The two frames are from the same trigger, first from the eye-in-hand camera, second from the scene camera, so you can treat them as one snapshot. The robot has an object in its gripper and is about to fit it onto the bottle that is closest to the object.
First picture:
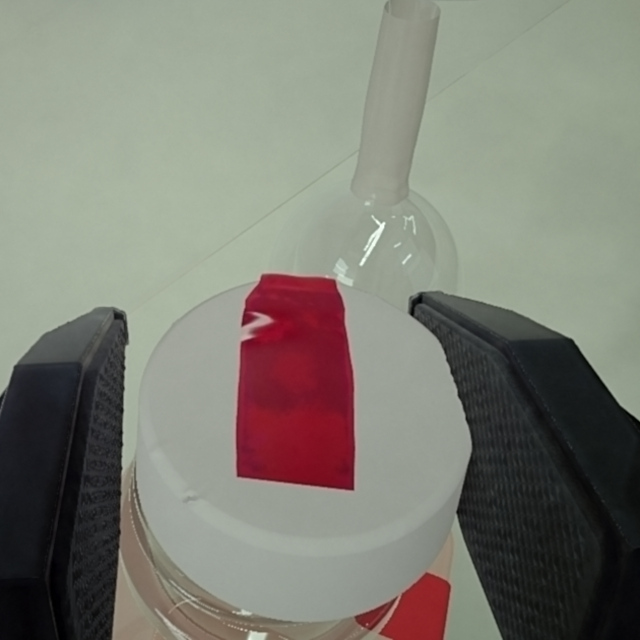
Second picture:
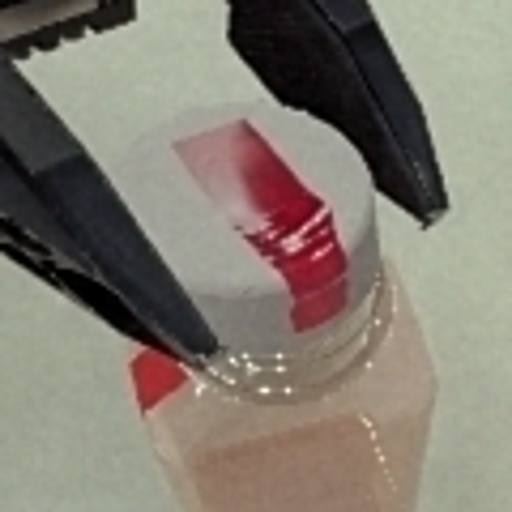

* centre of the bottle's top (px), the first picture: (269, 463)
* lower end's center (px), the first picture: (295, 459)
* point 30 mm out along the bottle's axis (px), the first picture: (283, 302)
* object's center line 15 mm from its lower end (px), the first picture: (304, 388)
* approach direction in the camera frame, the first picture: [0.00, 0.73, 0.68]
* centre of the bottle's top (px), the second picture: (274, 251)
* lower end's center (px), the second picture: (254, 250)
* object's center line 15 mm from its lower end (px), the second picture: (244, 185)
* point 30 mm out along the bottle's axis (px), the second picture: (258, 111)
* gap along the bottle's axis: 0.0019 m
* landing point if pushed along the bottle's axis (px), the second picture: (255, 258)
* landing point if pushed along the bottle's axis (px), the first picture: (294, 467)

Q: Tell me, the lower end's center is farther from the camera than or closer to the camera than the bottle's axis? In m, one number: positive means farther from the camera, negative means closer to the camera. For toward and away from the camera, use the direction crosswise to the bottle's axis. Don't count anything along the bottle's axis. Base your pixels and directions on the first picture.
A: -0.0002

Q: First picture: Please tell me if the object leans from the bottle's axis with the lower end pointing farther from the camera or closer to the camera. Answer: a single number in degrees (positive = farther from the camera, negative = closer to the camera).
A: 1
